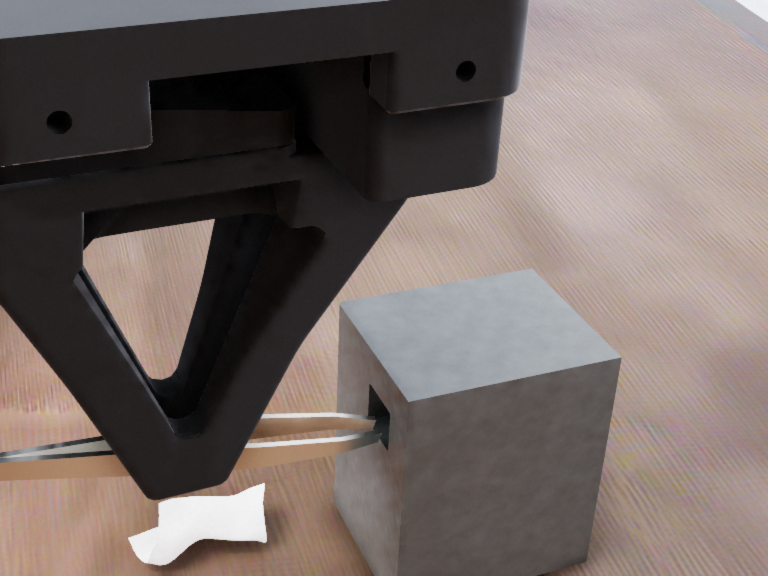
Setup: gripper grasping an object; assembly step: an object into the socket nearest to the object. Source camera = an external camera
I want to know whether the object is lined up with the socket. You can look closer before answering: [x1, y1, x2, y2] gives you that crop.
[200, 330, 420, 550]
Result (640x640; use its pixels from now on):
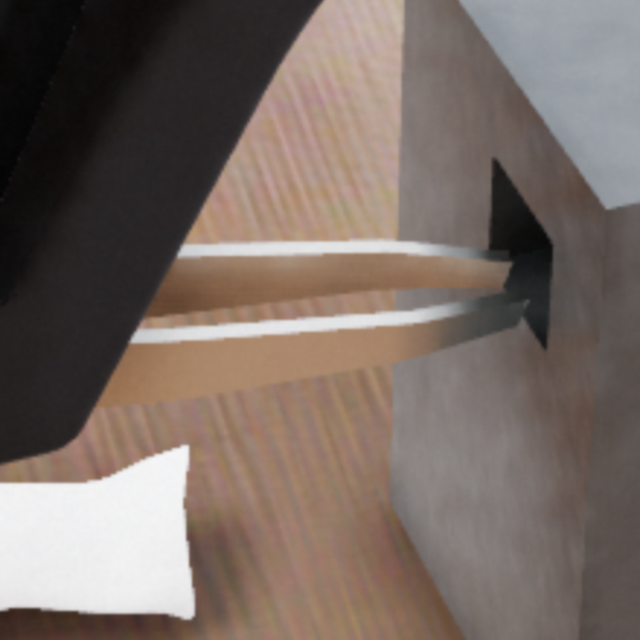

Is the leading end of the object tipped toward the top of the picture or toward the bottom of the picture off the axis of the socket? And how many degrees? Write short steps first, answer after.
Leading end at (513, 288)
20 mm back along its center line: (226, 317)
If it were straight, that would be at (221, 351)
The difference has a component of 31.8 px toward the top of the picture
At about 15.86 px/mm, that's 31.8 / 15.86 = 2.0 mm
Its tail end leans asin(2.0 / 20) = 6° that way, so its leading end points toward the bottom of the picture
Answer: Down, 6°

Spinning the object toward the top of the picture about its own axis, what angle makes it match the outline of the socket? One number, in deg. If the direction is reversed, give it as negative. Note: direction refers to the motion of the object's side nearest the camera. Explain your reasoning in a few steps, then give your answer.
Across its leading end, its midline runs from (501, 261) to (525, 315)
Matched to the socket, that would run from (499, 267) to (527, 309)
So it's rolled about 14° toward the bottom of the picture
Answer: 14

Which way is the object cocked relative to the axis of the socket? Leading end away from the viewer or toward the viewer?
Away

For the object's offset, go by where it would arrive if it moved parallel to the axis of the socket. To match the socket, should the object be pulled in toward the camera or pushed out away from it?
Pushed out
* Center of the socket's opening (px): (519, 253)
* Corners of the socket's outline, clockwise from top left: (493, 153), (553, 243), (547, 354), (488, 262)
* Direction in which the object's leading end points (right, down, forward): [0.90, -0.04, 0.43]
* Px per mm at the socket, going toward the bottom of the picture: 15.2
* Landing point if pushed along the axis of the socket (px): (532, 284)
